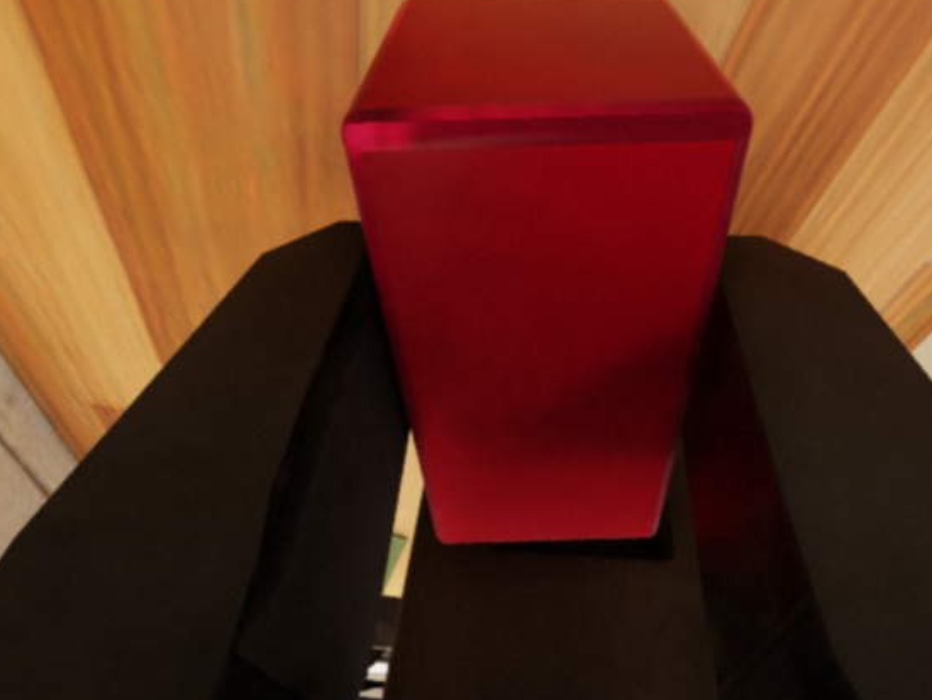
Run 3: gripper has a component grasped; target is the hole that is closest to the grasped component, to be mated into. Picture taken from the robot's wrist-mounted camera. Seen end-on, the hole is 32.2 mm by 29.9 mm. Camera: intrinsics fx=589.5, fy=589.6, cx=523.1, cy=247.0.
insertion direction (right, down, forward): [0.03, 0.73, 0.68]
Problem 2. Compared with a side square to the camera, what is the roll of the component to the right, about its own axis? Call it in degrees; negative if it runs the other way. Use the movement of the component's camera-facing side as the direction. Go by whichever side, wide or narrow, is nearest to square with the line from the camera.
2.1
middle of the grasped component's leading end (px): (542, 440)
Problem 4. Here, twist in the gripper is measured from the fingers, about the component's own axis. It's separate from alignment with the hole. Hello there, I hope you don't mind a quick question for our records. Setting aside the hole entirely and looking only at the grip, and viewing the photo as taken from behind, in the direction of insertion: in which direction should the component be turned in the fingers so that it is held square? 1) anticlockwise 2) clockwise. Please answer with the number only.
2
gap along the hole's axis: 1.61 cm
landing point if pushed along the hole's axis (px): (542, 488)
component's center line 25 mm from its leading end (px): (541, 324)
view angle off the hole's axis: 27.3 degrees
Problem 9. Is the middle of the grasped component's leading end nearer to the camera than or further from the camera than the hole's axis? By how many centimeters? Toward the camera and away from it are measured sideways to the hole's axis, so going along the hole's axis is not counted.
0.58 cm nearer
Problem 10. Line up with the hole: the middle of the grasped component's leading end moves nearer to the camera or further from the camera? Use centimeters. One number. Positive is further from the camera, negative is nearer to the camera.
0.58
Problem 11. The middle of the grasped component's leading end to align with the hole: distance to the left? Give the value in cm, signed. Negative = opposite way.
-0.59
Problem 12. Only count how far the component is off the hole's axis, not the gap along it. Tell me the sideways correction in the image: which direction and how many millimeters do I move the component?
Right, 5.9 mm
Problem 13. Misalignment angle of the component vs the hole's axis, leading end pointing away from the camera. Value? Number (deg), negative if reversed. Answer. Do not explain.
-4.7
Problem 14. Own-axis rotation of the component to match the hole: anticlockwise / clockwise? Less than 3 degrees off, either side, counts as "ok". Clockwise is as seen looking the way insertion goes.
clockwise
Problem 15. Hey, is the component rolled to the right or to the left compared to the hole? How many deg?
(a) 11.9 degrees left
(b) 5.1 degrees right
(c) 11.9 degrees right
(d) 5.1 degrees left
b
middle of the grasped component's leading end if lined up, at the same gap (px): (581, 408)
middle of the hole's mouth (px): (578, 458)
